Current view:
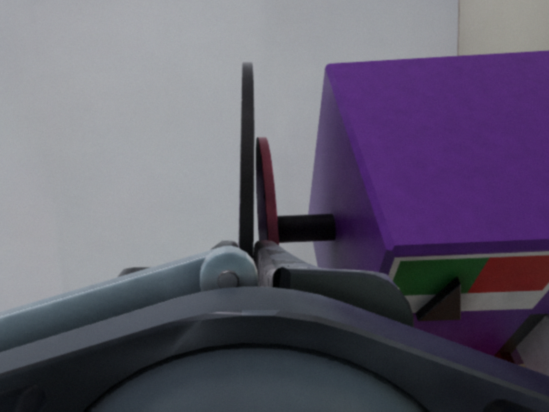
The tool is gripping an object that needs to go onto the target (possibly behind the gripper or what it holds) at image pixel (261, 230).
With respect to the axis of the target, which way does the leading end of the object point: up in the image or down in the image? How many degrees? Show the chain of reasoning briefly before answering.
Leading end at (247, 230)
10 mm back along its center line: (225, 229)
If it were straight, that would be at (225, 231)
The difference has a component of 1.6 px up in the image
At about 2.24 px/mm, that's 1.6 / 2.24 = 0.7 mm
Its back end leans asin(0.7 / 10) = 4° that way, so its leading end points down in the image
So: down, 4°
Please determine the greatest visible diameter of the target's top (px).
194 px
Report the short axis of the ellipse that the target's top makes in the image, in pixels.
9 px
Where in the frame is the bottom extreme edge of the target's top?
(267, 329)
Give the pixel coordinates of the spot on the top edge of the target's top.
(256, 138)
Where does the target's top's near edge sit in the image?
(267, 229)
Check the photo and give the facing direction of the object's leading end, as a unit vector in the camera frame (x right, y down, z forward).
[1.00, 0.02, -0.05]
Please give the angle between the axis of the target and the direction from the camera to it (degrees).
87°
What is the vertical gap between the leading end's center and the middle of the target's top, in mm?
6.3 mm
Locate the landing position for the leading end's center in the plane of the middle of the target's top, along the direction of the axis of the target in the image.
(261, 229)
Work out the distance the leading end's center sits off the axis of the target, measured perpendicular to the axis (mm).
0.2 mm
